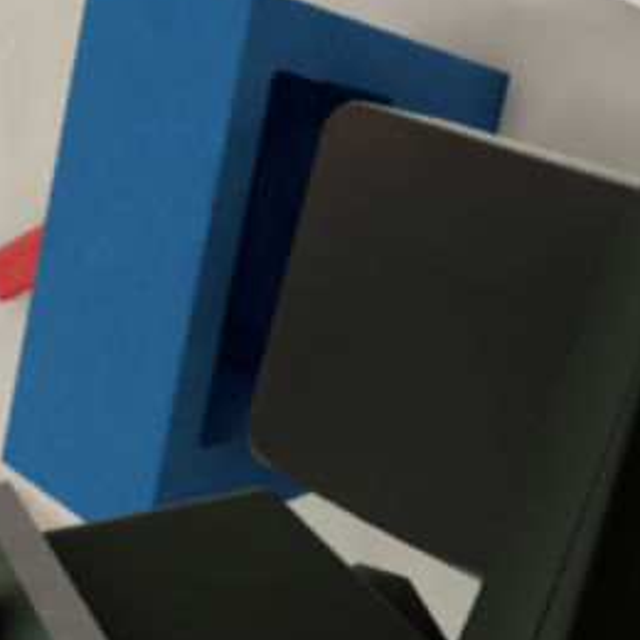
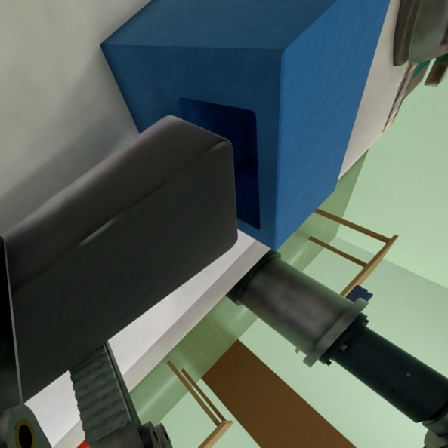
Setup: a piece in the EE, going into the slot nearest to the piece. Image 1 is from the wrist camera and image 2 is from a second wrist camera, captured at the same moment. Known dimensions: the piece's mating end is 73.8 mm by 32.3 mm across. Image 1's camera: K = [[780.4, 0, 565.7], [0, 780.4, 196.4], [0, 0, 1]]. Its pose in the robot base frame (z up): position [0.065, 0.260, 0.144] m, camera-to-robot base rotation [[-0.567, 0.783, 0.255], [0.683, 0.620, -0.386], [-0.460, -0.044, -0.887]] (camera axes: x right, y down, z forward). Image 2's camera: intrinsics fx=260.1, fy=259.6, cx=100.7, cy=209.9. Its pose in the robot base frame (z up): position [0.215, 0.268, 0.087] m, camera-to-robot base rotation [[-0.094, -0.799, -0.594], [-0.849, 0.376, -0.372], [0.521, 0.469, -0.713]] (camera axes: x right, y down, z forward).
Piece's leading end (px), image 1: (332, 270)
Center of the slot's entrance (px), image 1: (304, 260)
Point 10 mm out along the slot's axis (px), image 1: (337, 273)
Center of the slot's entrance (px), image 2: (223, 170)
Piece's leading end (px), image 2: (211, 182)
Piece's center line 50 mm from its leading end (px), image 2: (126, 244)
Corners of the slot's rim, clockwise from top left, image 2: (175, 94), (255, 111), (260, 231), (206, 201)
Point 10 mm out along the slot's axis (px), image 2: (208, 184)
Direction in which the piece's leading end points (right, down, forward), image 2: [0.81, -0.58, 0.04]
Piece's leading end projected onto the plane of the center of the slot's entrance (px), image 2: (223, 170)
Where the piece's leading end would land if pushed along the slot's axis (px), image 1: (303, 259)
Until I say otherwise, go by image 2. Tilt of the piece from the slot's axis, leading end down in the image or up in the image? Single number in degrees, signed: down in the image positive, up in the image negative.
8
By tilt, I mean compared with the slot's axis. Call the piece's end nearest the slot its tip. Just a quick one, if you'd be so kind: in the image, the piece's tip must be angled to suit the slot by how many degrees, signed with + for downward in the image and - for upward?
-8°
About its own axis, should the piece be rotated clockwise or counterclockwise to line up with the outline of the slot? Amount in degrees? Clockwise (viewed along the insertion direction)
0 degrees
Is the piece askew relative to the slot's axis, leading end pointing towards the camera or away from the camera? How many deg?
Towards, 1 degree
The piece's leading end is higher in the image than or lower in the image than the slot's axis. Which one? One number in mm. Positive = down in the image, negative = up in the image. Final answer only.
0.2
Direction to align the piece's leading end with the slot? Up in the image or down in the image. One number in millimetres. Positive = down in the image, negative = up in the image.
-0.2
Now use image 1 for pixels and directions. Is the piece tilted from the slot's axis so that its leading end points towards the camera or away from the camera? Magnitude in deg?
Towards, 8 degrees
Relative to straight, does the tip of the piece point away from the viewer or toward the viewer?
toward
